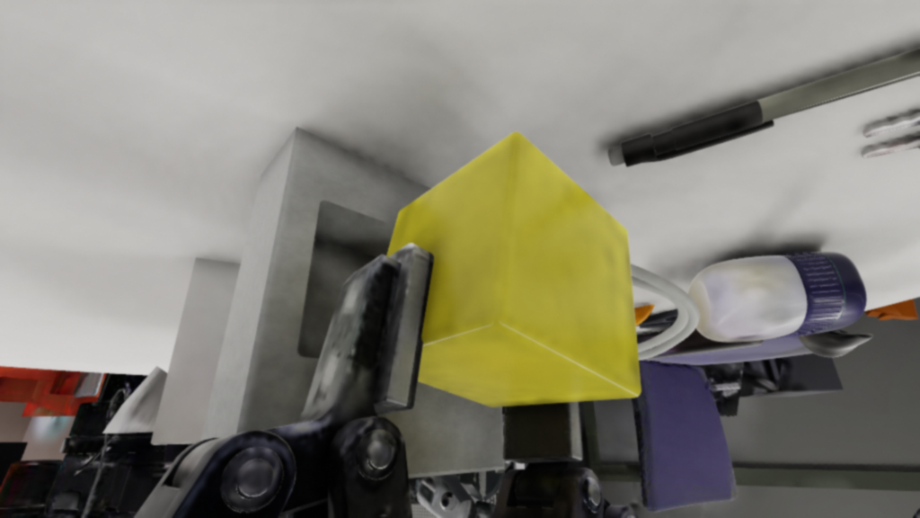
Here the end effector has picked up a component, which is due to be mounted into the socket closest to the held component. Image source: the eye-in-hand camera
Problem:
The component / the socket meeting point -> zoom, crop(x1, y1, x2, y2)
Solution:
crop(200, 48, 670, 518)
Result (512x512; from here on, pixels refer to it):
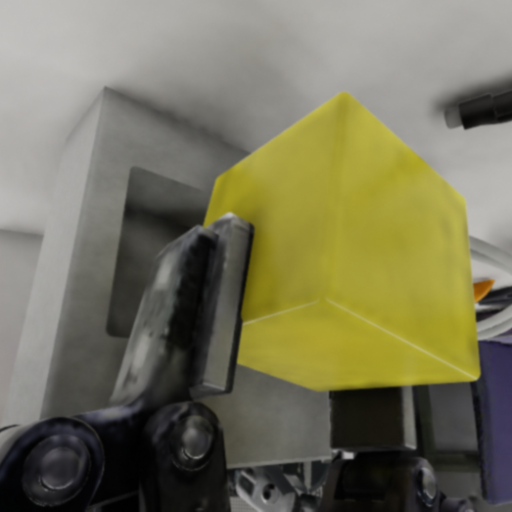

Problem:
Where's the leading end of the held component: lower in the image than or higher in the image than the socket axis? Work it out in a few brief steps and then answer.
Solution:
Leading end at (266, 284), socket at (199, 262)
Gap along the axis ≈ 18.7 mm
Pushed straight in, it lands at (228, 297)
Its miss has a component of 42.8 px toward the bottom of the picture
Scale that way ≈ 3.18 px/mm
Offset = 42.8 / 3.18 = 13.5 mm
Answer: Lower

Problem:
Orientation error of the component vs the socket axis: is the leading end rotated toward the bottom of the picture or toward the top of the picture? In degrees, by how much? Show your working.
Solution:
Leading end at (266, 284)
30 mm back along its center line: (344, 258)
If it were straight, that would be at (344, 259)
The difference has a component of 1.0 px toward the top of the picture
At about 4.13 px/mm, that's 1.0 / 4.13 = 0.2 mm
Its tail end leans asin(0.2 / 30) = 0° that way
Answer: 0°

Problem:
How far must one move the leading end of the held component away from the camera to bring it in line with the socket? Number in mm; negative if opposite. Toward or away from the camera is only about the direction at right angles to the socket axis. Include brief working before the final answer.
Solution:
Leading end at (266, 284), socket at (199, 262)
Gap along the axis ≈ 18.7 mm
Pushed straight in, it lands at (228, 297)
Its miss has a component of 15.5 px further from the camera
Scale that way ≈ 2.61 px/mm
Offset = 15.5 / 2.61 = 5.9 mm
Answer: -5.9

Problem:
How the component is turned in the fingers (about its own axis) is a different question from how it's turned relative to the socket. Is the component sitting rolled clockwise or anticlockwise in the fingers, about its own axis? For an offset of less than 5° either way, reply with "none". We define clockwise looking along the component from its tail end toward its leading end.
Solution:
none

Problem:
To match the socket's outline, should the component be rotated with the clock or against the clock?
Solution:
against

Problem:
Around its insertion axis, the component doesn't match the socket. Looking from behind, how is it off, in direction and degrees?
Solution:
Clockwise by 12°
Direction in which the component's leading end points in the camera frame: [-0.66, 0.30, 0.69]
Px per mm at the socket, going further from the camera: 2.7
